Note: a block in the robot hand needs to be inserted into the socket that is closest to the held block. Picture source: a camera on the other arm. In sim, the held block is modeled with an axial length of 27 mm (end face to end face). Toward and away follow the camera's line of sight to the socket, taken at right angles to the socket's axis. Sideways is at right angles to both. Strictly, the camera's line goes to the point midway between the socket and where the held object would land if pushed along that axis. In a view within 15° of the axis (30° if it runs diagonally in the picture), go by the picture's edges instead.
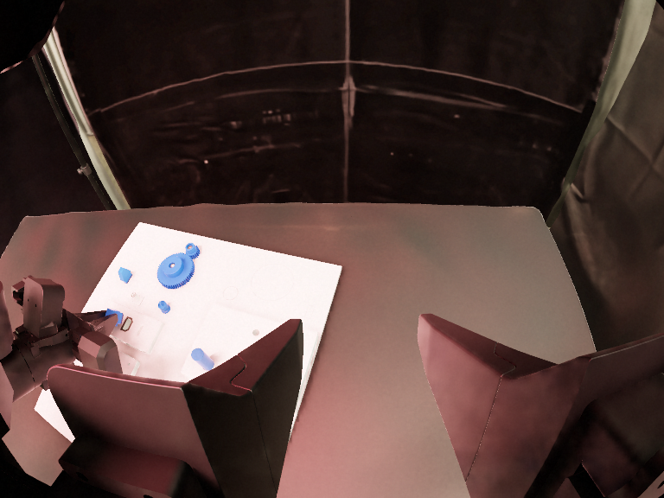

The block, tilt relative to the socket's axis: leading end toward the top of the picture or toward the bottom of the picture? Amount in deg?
Unclear from this view: somewhere between 43.0 deg up and 12.0 deg up. I'd look again from closer, or from another side.
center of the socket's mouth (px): (127, 324)
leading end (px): (120, 318)
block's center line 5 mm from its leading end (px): (118, 318)
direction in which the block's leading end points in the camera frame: [0.12, 0.27, 0.95]
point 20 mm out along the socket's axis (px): (120, 318)
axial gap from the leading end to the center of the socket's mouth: 18.8 mm
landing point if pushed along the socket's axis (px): (127, 324)
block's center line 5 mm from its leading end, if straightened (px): (119, 316)
